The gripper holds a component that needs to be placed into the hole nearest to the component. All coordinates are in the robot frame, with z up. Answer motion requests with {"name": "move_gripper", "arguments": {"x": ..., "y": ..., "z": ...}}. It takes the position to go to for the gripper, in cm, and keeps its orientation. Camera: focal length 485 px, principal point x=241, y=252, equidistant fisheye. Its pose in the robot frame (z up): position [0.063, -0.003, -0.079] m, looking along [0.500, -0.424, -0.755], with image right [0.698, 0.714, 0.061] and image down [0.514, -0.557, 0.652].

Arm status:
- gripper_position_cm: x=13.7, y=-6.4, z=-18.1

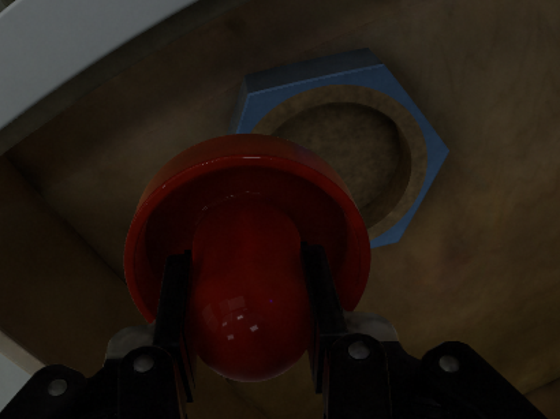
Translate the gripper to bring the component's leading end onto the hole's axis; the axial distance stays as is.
{"name": "move_gripper", "arguments": {"x": 18.0, "y": -4.2, "z": -18.1}}
